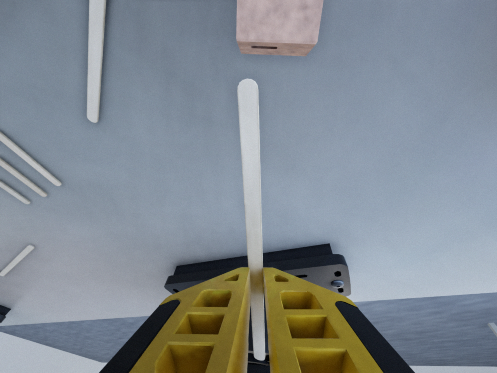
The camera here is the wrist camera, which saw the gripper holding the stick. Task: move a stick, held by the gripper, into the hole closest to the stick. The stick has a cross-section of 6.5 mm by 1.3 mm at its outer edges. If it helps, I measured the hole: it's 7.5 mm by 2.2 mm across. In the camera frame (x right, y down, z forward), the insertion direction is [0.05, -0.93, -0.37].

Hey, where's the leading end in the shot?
(247, 78)
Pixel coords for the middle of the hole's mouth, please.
(264, 47)
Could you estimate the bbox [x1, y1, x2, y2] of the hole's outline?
[250, 45, 277, 49]
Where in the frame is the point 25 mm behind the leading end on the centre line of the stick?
(250, 160)
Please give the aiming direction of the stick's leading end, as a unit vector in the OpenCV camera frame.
[-0.05, -0.93, -0.37]
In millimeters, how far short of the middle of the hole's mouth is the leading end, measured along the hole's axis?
8.1 mm
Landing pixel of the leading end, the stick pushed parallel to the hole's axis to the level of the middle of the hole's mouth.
(248, 46)
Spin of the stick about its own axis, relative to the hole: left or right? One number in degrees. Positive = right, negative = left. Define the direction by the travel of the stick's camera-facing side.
-9
